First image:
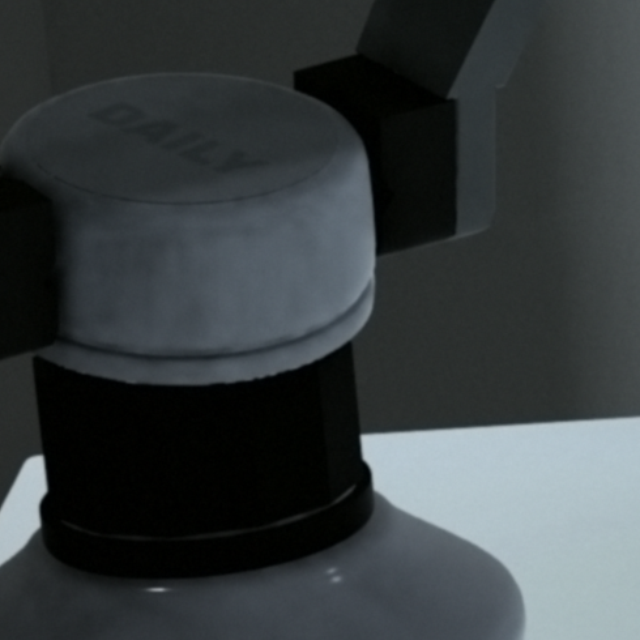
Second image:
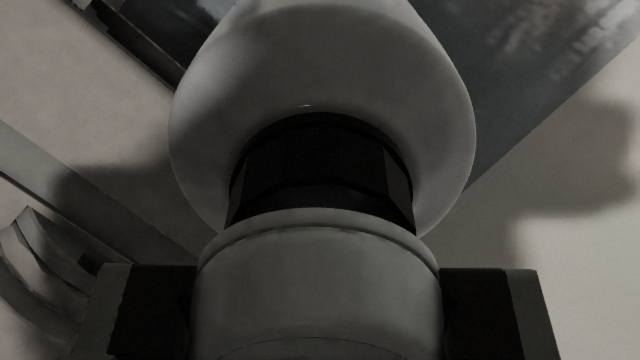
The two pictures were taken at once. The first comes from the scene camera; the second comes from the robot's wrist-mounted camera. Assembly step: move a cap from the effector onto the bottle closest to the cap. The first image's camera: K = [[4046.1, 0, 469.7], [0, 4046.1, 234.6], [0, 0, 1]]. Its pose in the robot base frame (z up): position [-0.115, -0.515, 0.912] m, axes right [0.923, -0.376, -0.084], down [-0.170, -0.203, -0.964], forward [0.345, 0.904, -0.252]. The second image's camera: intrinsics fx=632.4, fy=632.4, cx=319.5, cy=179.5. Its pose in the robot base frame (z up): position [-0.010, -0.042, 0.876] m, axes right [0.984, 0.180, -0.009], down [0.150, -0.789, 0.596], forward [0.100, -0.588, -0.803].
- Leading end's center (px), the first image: (183,299)
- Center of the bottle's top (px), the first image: (191,350)
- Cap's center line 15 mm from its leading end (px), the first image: (182,170)
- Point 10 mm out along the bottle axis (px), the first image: (181,259)
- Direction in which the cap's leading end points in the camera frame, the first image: [-0.03, 0.90, 0.43]
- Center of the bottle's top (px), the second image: (320,255)
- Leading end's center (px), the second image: (317,279)
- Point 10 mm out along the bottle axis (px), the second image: (319,298)
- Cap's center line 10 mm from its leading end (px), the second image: (316,333)
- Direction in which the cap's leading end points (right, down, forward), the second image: [0.02, -0.76, 0.65]
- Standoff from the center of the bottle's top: 5.7 mm
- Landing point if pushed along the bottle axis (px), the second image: (318,255)
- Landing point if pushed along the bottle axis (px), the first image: (189,351)
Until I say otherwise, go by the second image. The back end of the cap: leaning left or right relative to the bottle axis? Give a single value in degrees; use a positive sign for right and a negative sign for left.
-0.5
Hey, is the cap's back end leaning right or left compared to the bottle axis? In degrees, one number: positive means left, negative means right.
+0.5
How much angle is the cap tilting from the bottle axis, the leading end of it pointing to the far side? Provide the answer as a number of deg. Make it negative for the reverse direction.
-12.6
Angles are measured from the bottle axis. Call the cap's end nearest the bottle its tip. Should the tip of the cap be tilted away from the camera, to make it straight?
Yes
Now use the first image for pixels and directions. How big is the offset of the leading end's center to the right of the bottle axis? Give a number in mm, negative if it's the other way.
-0.3
